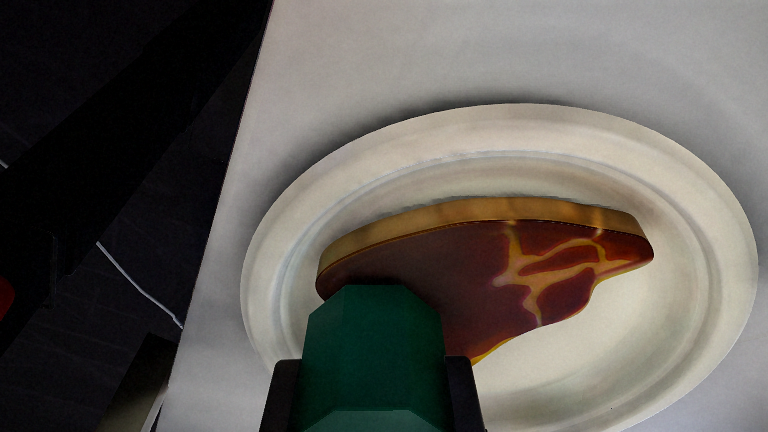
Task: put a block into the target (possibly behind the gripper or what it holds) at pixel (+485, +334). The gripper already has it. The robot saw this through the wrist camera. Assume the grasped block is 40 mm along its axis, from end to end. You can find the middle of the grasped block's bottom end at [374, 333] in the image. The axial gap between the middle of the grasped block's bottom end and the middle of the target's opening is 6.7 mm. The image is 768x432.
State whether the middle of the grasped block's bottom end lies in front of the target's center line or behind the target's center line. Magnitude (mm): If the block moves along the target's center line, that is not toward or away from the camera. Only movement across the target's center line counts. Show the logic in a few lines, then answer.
Leading end at [374, 333], target at [485, 334]
Gap along the axis ≈ 6.7 mm
Pushed straight in, it lands at [376, 315]
Its miss has a component of 20.5 px toward the viewer
Scale that way ≈ 2.17 px/mm
Offset = 20.5 / 2.17 = 9.4 mm
Answer: 9.4 mm in front

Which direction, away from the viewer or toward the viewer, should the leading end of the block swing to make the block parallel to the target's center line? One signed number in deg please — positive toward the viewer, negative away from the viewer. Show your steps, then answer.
If it were straight, the block would be seen about 51° from end-on
It's seen about 45° from end-on
Its back end leans 51 - 45 = 6° toward the viewer, so its leading end points away from the viewer
Answer: 6
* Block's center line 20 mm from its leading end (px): [374, 389]
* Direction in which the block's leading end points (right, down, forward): [-0.01, -0.53, 0.85]
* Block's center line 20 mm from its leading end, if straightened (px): [370, 394]
